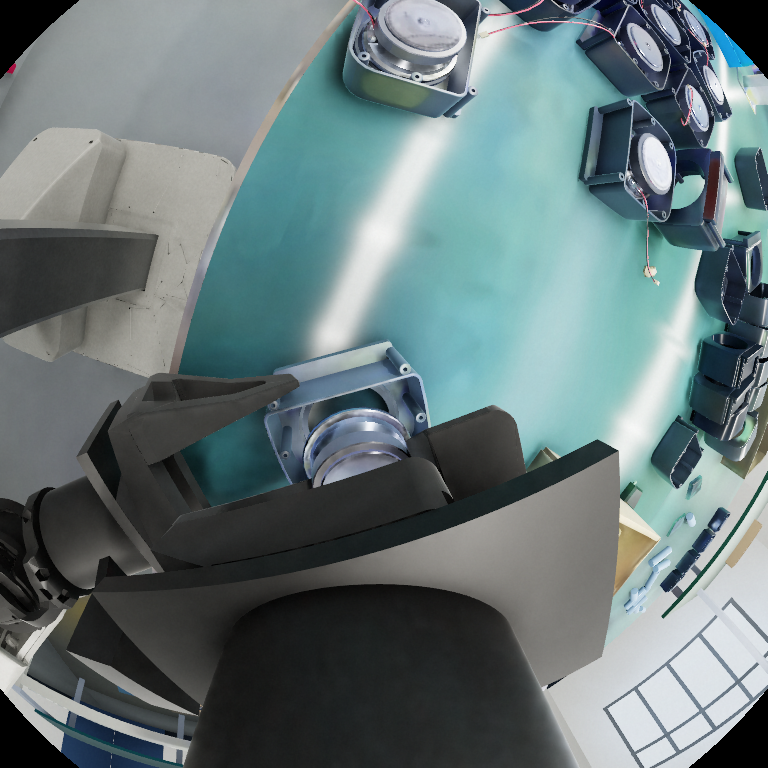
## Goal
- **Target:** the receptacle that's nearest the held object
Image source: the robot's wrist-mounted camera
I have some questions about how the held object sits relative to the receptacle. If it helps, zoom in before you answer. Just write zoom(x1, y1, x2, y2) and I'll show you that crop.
zoom(200, 300, 530, 630)
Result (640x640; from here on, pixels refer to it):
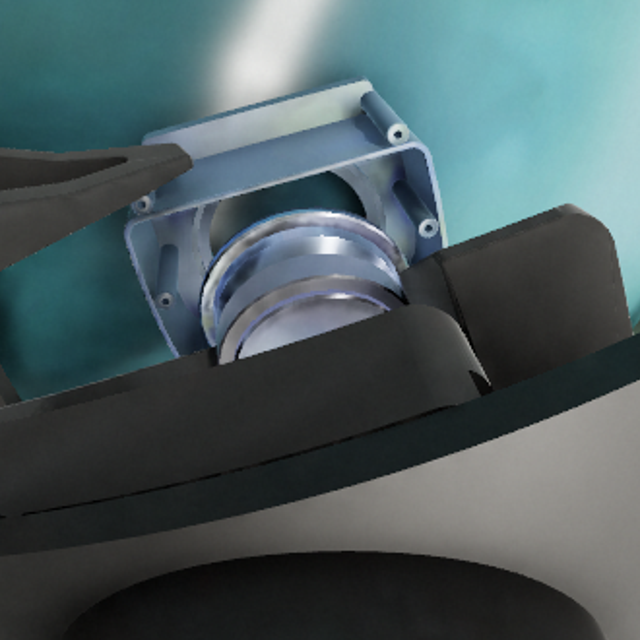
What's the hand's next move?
It's lined up and straight, so push it straight in.
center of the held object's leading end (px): [306, 300]
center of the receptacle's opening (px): [301, 281]
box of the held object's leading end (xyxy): [200, 206, 407, 378]
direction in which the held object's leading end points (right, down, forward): [-0.21, -0.39, 0.90]
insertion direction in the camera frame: [-0.21, -0.36, 0.91]
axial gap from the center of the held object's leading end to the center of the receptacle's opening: 8.7 mm
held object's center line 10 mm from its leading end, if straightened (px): [312, 323]
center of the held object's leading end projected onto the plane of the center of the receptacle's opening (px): [301, 282]
